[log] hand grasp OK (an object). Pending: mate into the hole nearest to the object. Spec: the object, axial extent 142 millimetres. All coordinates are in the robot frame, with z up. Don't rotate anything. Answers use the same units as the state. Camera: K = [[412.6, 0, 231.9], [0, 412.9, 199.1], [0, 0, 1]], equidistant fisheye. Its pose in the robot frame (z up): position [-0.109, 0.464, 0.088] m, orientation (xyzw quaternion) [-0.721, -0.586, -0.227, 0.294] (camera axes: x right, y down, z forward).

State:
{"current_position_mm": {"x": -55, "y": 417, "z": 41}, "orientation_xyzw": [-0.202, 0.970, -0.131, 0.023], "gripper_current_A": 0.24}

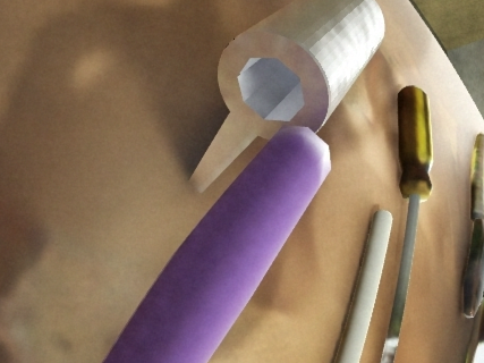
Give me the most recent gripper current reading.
0.24 A
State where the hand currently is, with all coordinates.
{"x": -55, "y": 417, "z": 41}
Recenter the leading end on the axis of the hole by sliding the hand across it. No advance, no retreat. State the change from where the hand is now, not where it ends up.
{"x": -11, "y": -6, "z": -3}
